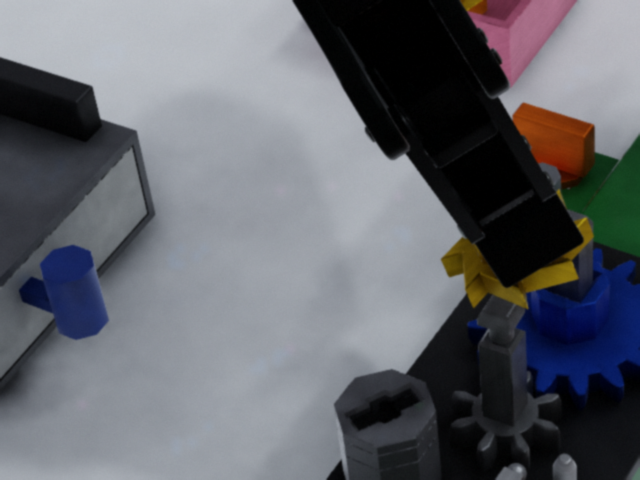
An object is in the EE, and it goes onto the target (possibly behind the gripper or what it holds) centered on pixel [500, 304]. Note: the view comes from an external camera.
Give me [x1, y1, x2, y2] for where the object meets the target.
[420, 180, 640, 400]
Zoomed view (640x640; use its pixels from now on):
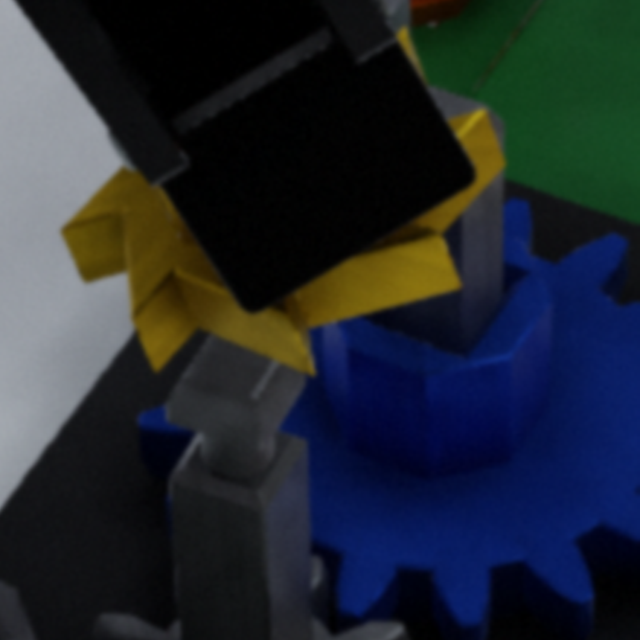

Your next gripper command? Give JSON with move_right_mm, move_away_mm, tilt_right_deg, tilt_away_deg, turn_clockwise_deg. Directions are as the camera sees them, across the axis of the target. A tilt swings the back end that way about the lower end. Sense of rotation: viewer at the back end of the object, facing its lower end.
{"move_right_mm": -4.7, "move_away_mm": 0.6, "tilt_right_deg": 15, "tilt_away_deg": -2, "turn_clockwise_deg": 0}

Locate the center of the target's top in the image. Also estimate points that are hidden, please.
(234, 362)

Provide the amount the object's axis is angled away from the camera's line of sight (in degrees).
49 degrees

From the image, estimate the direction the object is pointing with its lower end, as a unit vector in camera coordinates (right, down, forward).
[0.36, 0.70, 0.62]

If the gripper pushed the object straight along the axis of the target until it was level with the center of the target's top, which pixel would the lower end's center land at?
(297, 365)

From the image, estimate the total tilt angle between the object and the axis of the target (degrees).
15 degrees
